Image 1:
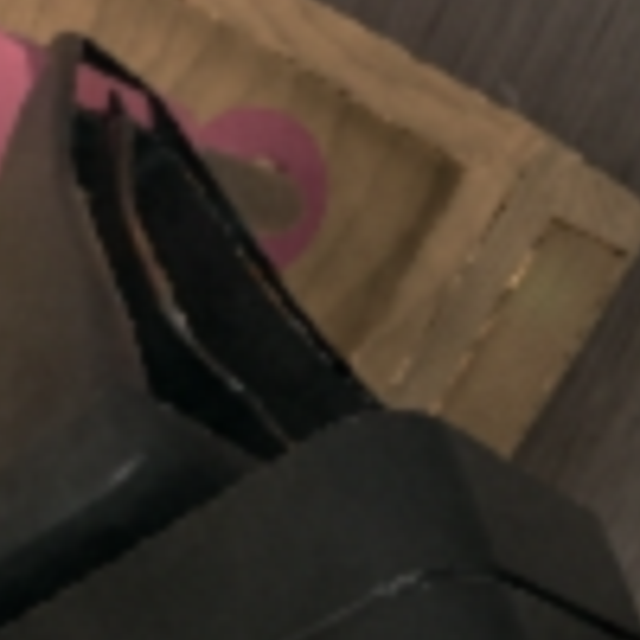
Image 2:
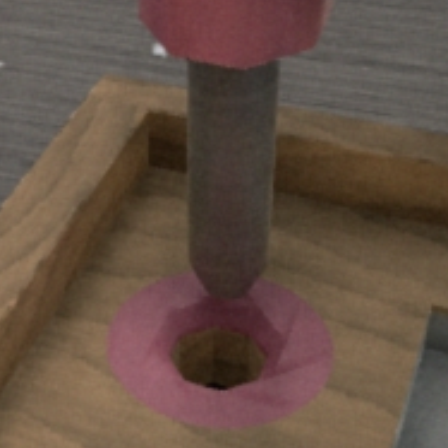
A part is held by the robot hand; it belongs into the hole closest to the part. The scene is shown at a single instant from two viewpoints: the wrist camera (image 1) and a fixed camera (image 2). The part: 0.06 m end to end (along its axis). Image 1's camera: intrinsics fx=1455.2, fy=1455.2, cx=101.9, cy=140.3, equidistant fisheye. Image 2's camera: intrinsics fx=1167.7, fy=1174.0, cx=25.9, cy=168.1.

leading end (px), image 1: (288, 209)
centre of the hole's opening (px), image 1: (247, 192)
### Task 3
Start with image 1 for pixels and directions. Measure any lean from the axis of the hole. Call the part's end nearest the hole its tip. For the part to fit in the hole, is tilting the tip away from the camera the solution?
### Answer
Yes
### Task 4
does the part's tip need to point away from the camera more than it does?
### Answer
yes
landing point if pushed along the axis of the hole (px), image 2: (226, 296)
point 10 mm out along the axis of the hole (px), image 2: (221, 264)
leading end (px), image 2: (227, 283)
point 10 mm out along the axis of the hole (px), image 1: (211, 181)
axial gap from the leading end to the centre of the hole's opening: 1.8 mm
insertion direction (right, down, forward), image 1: [0.52, 0.16, 0.84]
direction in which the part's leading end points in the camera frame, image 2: [0.09, 0.76, 0.64]
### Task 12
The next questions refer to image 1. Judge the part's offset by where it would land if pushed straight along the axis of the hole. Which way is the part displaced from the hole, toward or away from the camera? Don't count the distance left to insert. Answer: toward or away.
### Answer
toward
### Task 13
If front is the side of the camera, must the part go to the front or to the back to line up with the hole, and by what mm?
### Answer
To the back, 6.9 mm.
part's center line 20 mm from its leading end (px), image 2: (231, 128)
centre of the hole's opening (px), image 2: (218, 343)
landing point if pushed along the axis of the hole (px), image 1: (294, 211)
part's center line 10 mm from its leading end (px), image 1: (247, 196)
